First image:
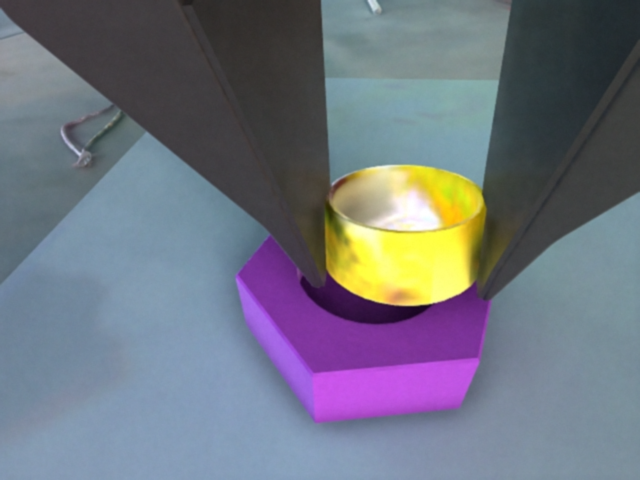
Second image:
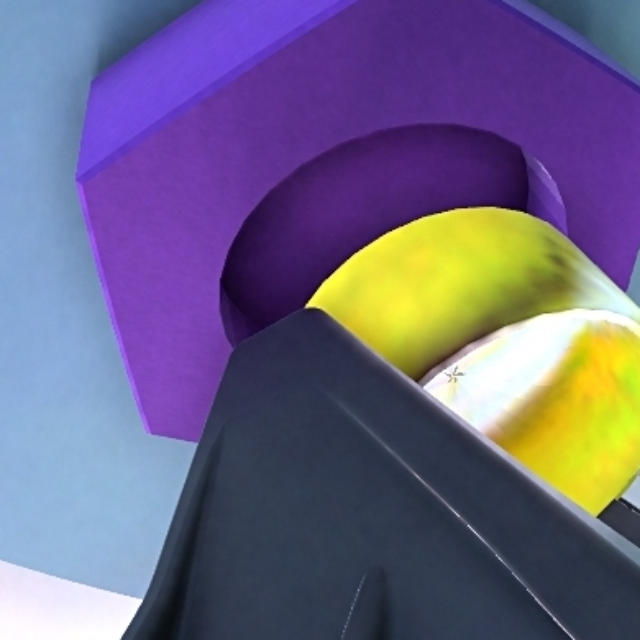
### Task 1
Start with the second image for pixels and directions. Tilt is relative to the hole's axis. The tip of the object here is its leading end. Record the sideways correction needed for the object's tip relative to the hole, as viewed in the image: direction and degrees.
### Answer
Right, 7°

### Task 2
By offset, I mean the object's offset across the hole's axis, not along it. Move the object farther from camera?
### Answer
No

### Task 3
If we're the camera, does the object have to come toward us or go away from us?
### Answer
toward us

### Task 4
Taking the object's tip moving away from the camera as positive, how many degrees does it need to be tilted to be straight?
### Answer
-7°

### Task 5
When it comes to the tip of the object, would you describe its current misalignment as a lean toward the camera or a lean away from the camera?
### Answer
Away
